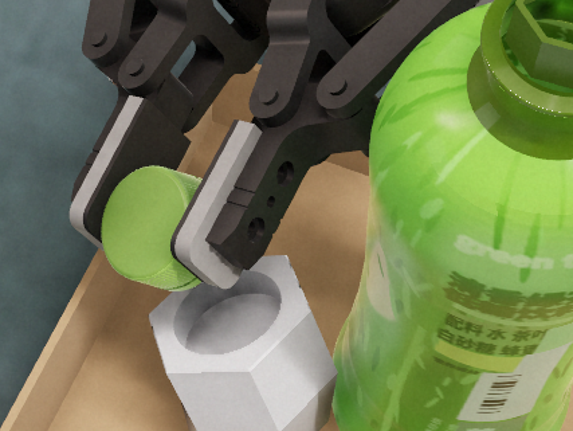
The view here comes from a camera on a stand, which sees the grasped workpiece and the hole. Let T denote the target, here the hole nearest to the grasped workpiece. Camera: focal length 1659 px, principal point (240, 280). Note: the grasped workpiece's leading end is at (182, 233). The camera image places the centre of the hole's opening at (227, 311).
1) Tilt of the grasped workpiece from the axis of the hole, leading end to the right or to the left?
Right
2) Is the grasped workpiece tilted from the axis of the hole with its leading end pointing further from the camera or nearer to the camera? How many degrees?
Further, 21°
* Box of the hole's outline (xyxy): [173, 270, 281, 355]
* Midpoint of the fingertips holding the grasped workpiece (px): (158, 232)
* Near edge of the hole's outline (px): (244, 347)
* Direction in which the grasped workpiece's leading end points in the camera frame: [0.60, 0.16, 0.79]
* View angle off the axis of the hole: 48°
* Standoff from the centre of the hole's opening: 32.0 mm
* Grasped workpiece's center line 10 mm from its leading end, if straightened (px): (169, 206)
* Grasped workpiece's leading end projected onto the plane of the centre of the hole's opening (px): (222, 316)
